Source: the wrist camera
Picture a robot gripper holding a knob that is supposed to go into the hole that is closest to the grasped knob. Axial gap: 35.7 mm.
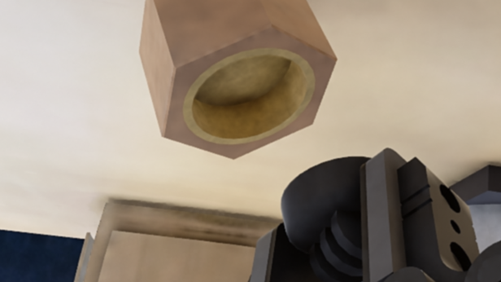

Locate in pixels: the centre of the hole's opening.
(251, 99)
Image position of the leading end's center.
(337, 191)
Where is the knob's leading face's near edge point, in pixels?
(326, 159)
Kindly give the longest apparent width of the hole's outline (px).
119 px
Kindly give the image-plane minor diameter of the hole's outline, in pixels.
77 px
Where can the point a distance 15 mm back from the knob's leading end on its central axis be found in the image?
(354, 248)
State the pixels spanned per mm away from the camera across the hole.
2.5
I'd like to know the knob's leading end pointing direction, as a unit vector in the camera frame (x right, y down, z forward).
[-0.24, -0.73, 0.64]
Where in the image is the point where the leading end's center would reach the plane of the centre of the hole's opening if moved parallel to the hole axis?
(288, 82)
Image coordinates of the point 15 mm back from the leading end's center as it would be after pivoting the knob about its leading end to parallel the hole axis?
(362, 246)
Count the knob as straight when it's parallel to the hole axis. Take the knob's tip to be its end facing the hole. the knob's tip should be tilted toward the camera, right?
yes
